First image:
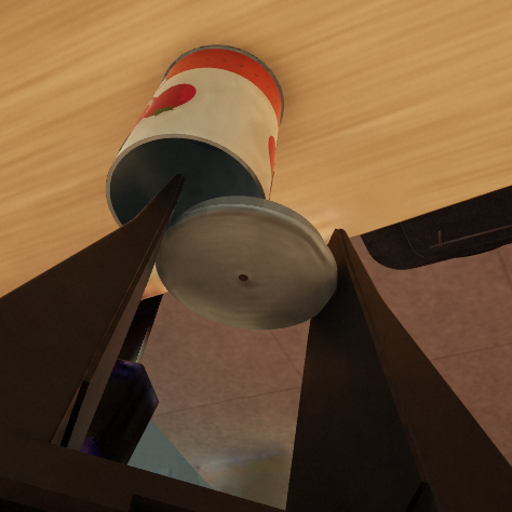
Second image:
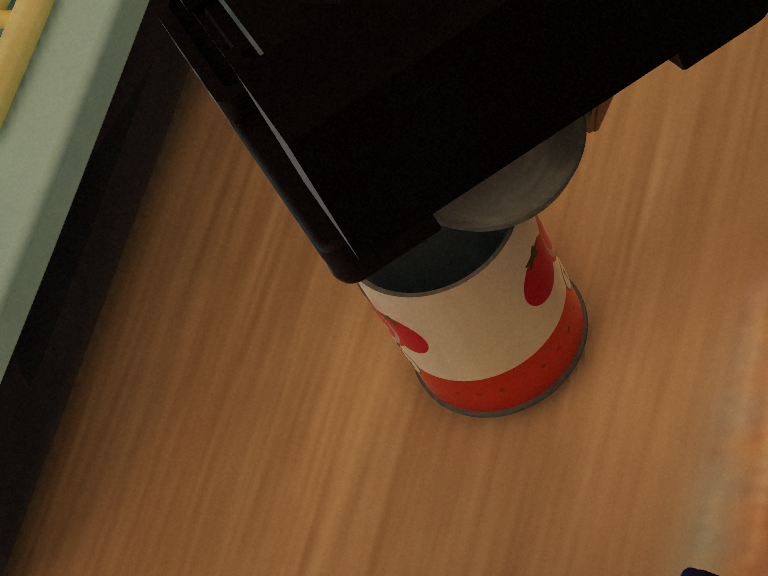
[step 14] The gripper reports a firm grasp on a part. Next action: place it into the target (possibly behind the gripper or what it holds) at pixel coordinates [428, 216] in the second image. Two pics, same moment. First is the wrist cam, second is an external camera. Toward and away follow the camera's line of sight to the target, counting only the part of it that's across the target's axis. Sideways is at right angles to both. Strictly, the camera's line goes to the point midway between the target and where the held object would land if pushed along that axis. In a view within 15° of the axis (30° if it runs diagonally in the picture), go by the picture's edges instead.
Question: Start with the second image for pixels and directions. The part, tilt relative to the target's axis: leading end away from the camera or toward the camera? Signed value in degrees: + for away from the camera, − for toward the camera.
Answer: 5.7
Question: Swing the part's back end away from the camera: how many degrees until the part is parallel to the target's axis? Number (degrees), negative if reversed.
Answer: 5.7
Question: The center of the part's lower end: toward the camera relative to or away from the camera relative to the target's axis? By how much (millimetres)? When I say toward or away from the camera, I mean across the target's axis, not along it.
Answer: Away, 0.5 mm
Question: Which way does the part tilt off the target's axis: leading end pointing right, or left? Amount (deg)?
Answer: Left, 1.5 deg
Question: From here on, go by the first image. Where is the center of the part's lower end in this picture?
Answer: [248, 252]
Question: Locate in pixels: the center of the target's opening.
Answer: [185, 203]
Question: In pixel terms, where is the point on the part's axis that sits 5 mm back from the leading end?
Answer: [245, 268]
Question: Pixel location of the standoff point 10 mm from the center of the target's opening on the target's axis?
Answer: [176, 229]
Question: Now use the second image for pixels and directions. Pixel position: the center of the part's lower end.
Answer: [492, 153]
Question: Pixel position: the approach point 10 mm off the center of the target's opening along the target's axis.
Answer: [414, 192]
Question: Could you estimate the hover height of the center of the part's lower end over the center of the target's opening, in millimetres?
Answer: 7.7 mm
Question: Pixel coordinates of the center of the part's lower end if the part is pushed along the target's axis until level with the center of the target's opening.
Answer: [502, 172]
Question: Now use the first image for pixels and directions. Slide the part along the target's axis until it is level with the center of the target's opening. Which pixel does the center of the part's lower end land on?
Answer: [252, 231]
